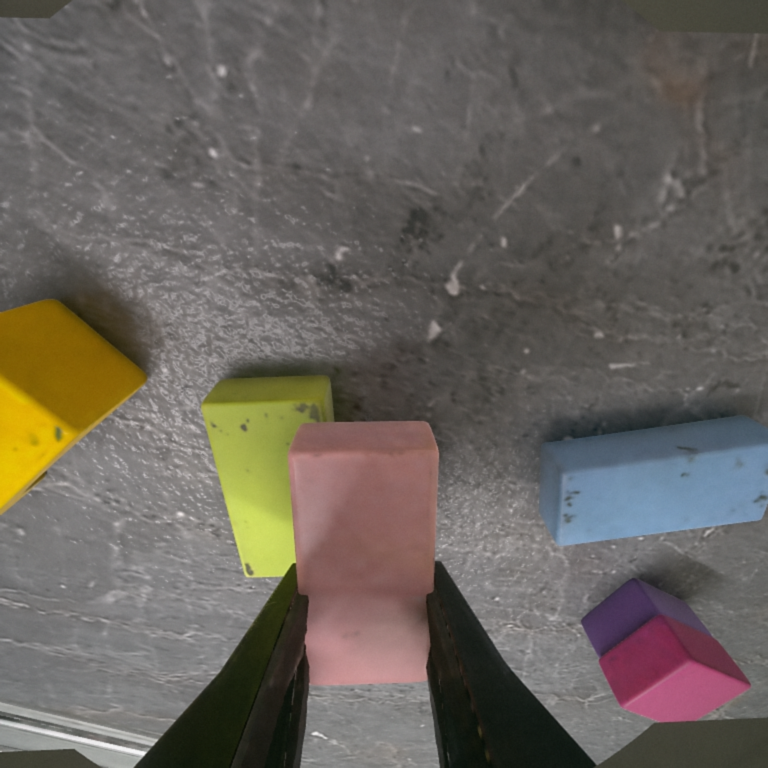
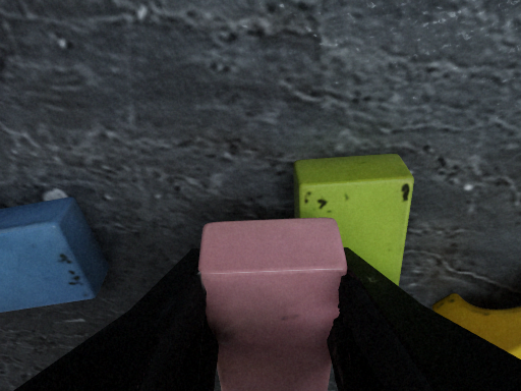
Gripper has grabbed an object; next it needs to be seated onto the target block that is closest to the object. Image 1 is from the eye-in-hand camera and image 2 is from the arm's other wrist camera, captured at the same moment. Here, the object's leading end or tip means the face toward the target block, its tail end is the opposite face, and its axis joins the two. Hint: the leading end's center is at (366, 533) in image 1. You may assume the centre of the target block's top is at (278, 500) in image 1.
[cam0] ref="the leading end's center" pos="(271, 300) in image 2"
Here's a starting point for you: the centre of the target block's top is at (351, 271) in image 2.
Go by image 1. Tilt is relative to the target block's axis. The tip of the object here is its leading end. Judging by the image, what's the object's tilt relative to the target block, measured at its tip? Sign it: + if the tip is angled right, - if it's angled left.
1.8°

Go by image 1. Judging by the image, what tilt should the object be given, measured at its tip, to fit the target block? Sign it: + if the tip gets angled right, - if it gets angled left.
-1.8°

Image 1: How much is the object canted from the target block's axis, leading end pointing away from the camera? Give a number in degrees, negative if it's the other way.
+8.4

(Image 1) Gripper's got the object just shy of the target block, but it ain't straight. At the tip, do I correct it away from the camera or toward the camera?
Toward

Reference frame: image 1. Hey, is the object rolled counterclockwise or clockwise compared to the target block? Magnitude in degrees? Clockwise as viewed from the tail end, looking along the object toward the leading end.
1.8 degrees clockwise

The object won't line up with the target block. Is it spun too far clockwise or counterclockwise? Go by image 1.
It's spun 1.8° too far clockwise.
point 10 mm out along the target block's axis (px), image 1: (270, 528)
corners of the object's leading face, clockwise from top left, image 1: (298, 420), (429, 419), (422, 626), (313, 629)
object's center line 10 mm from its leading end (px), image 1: (365, 562)
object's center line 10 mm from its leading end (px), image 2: (273, 333)
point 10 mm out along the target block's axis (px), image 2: (359, 296)
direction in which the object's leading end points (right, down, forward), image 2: [-0.03, -0.64, 0.77]
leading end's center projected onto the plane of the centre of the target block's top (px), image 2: (270, 271)
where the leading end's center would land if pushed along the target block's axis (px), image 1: (366, 502)
